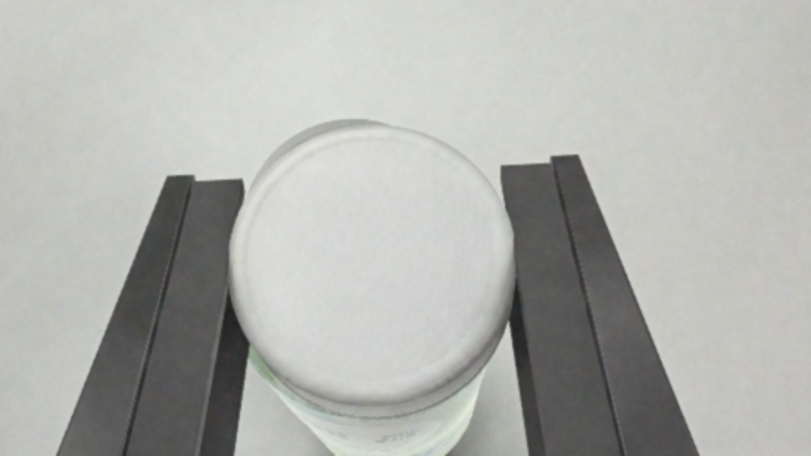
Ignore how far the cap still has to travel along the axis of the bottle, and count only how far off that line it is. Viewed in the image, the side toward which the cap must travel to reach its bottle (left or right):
Left

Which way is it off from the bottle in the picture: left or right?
Right

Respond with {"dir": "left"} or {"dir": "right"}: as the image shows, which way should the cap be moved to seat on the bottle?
{"dir": "left"}

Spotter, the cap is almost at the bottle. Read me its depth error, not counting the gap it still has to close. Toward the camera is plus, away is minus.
+13 mm

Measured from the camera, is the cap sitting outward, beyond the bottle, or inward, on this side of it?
Inward
